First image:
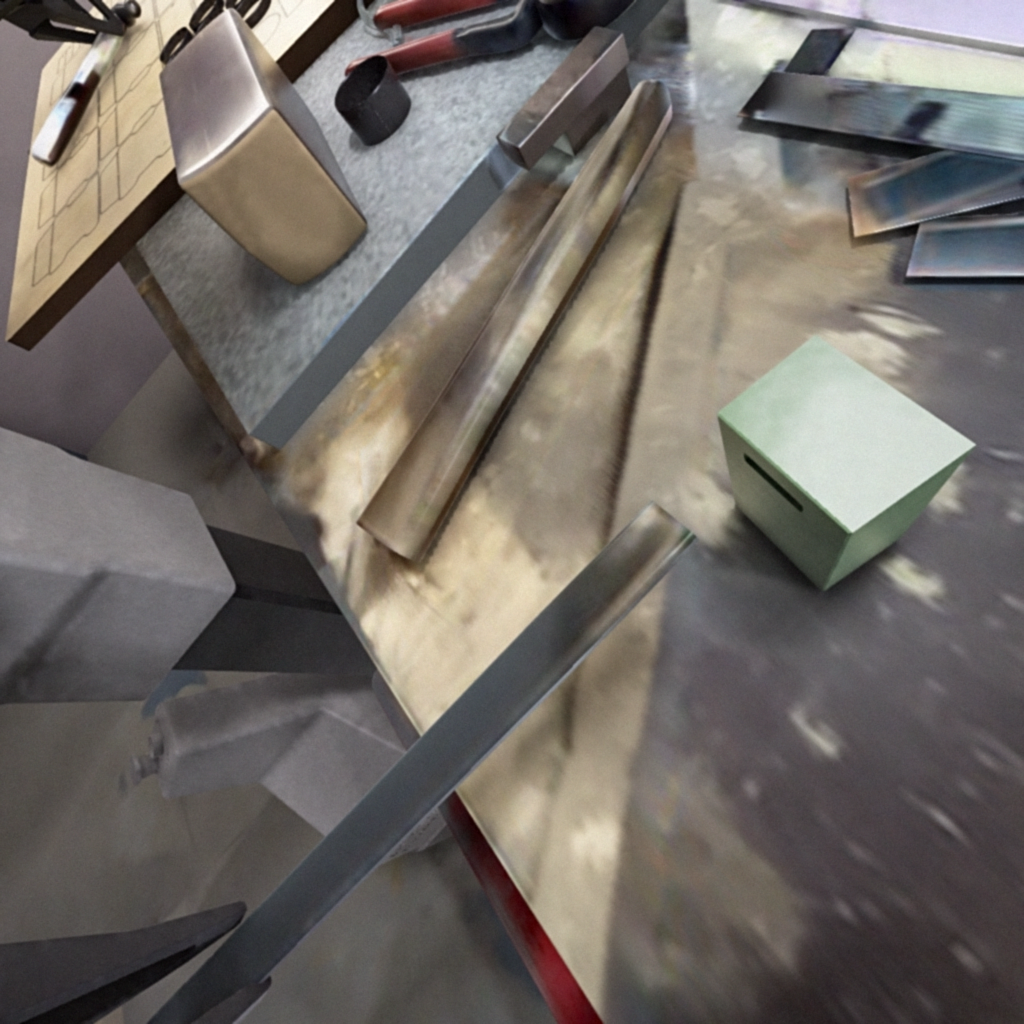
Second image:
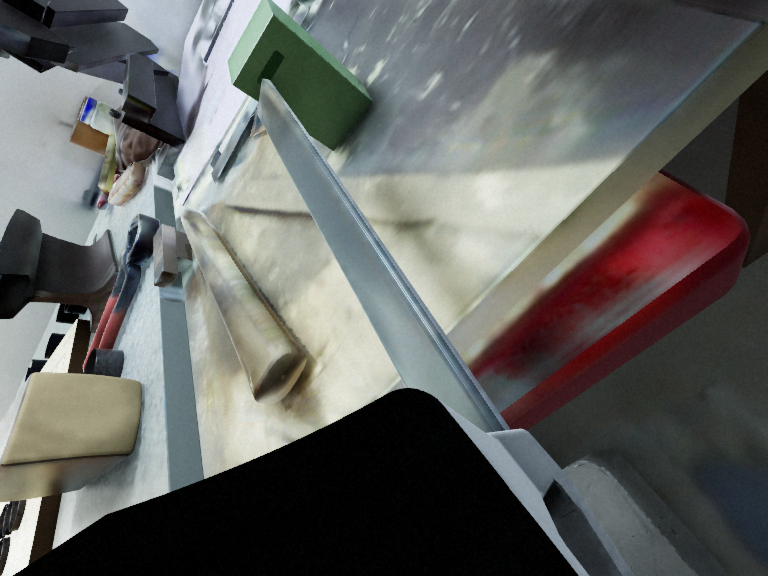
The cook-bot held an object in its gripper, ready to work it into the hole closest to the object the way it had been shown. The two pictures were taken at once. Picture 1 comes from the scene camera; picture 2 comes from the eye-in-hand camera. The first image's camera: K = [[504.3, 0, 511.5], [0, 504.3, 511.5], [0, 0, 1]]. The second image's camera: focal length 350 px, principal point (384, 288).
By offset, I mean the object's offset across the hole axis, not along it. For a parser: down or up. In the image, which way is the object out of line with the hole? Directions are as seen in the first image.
up
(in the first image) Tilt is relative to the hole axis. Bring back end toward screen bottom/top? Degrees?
Toward screen top, 8°
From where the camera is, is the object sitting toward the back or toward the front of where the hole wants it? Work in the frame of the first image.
front
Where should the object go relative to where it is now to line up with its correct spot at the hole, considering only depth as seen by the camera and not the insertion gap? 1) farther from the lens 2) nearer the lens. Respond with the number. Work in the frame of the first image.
1
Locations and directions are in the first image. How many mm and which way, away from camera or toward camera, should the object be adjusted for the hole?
1.5 mm away from the camera.
